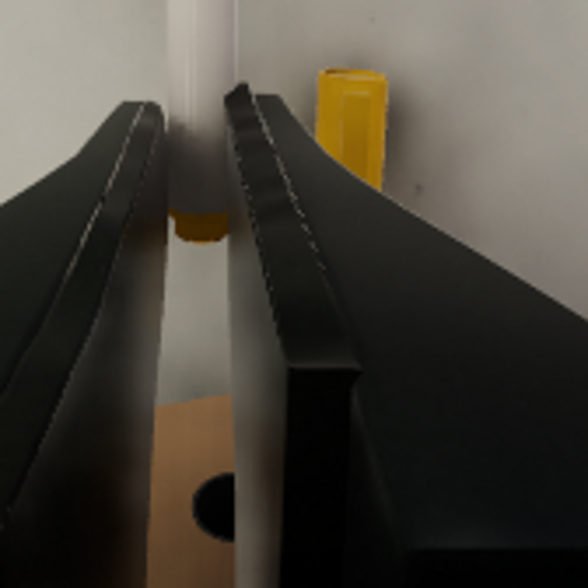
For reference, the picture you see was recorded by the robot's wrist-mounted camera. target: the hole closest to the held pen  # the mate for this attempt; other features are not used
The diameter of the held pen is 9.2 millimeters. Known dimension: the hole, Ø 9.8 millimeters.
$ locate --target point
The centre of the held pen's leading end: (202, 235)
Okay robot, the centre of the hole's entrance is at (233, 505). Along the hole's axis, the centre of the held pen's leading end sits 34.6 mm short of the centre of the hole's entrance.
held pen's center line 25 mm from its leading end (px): (201, 47)
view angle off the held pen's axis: 71°
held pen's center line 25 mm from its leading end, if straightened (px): (198, 55)
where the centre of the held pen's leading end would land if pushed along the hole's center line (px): (206, 457)
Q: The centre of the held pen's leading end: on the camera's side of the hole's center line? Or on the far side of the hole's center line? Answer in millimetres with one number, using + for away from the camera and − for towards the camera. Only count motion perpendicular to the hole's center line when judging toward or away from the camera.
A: 8
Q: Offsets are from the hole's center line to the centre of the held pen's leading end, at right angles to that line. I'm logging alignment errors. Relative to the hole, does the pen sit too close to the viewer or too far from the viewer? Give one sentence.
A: It sits too far from the viewer.
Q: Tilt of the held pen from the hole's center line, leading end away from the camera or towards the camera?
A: towards
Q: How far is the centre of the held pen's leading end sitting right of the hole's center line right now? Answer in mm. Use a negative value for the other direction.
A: -4
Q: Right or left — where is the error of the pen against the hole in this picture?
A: Left
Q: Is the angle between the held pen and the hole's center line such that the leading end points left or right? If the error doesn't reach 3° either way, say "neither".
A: neither
